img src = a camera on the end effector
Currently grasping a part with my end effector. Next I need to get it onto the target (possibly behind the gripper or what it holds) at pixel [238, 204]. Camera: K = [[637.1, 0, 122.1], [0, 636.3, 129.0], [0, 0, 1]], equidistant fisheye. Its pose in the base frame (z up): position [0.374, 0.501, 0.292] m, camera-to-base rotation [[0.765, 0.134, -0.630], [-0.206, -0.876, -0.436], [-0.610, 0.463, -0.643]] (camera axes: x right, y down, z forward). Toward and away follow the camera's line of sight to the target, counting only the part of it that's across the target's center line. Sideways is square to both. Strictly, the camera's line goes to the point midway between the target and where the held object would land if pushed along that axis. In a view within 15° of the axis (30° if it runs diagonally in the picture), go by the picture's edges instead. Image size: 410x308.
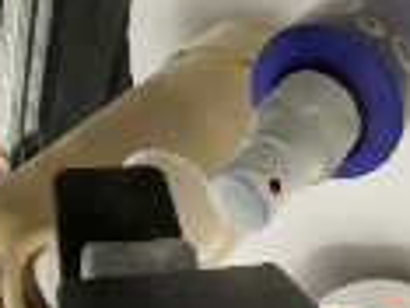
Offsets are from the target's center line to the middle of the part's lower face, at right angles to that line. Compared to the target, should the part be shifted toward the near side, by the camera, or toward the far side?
Toward the far side, 3.8 mm.

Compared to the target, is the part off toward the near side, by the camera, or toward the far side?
Toward the near side, 3.8 mm.

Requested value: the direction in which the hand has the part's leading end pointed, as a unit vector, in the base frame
[-0.01, 0.01, -1.00]

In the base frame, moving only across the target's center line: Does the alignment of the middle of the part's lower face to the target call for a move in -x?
No

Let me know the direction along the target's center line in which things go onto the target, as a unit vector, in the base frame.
[0.00, 0.00, -1.00]
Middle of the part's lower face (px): (172, 204)
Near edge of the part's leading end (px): (201, 171)
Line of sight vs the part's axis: 51°
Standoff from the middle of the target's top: 16.9 mm
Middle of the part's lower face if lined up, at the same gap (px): (200, 245)
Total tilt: 1°
